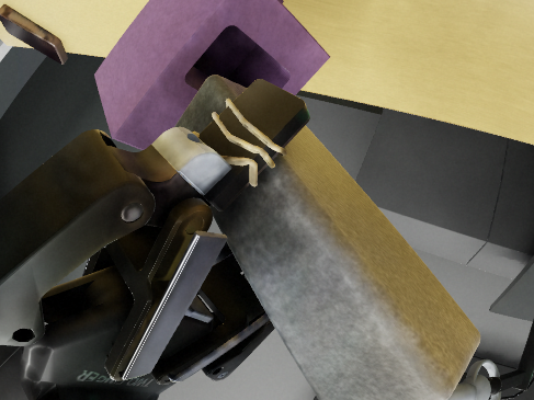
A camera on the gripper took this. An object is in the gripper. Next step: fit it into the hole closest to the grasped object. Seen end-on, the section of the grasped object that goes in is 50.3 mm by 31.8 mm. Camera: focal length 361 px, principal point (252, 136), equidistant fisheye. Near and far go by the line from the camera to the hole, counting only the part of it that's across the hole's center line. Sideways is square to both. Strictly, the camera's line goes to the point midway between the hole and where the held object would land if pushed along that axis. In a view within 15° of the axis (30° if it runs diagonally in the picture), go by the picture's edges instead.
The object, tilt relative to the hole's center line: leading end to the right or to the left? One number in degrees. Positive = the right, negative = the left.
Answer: 1
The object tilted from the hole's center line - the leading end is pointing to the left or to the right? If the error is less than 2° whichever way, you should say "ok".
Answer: ok
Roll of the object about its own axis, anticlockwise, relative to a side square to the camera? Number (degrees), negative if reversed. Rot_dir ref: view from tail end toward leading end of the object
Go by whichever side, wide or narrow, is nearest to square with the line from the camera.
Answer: 26
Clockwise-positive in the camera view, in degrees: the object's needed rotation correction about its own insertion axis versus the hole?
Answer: 8°
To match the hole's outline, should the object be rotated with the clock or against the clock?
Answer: with
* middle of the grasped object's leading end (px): (232, 118)
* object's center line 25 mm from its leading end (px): (259, 156)
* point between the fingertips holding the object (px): (318, 145)
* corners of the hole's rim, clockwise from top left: (230, 21), (293, 75), (251, 122), (180, 80)
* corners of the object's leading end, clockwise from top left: (209, 70), (287, 107), (250, 154), (169, 130)
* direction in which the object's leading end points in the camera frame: [-0.45, -0.62, 0.64]
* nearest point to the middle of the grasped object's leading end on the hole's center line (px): (262, 100)
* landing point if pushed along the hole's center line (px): (214, 93)
